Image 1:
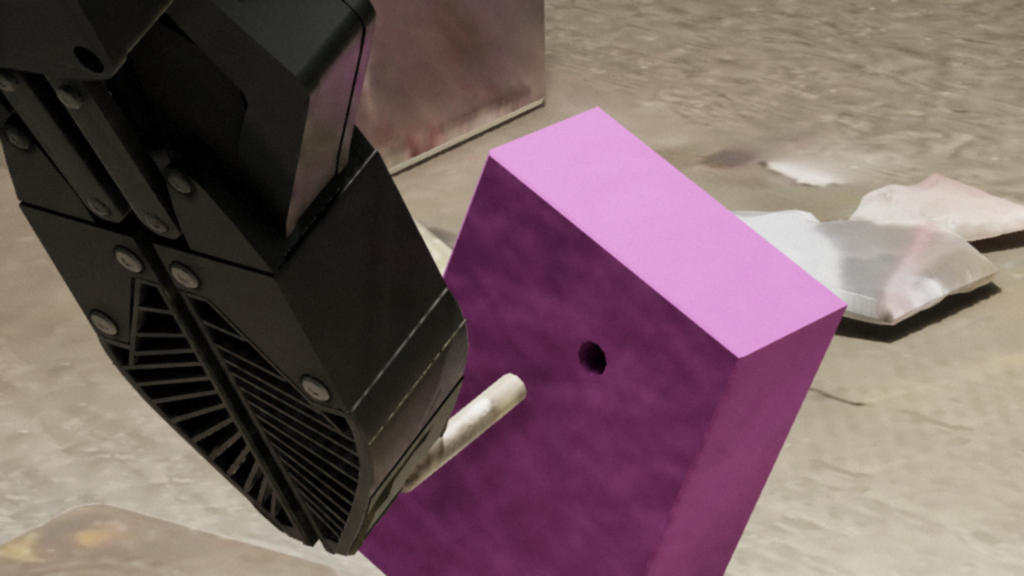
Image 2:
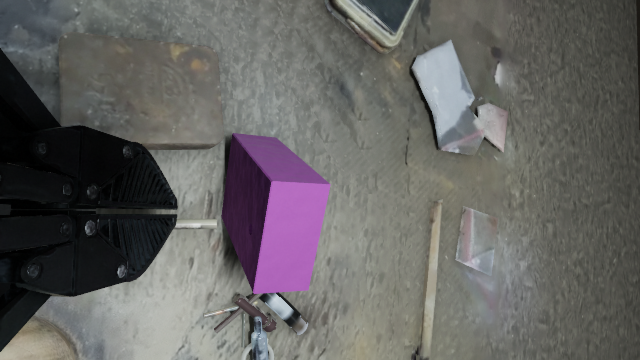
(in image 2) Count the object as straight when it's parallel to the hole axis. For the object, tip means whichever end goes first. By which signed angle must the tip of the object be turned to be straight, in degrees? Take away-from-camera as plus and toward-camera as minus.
+11.5°
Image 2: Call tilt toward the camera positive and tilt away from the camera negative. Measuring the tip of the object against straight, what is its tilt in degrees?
+11.5°
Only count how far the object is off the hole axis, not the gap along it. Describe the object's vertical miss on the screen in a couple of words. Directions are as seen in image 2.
Too far up
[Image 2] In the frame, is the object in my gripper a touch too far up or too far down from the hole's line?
up
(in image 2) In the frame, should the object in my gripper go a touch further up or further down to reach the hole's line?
down
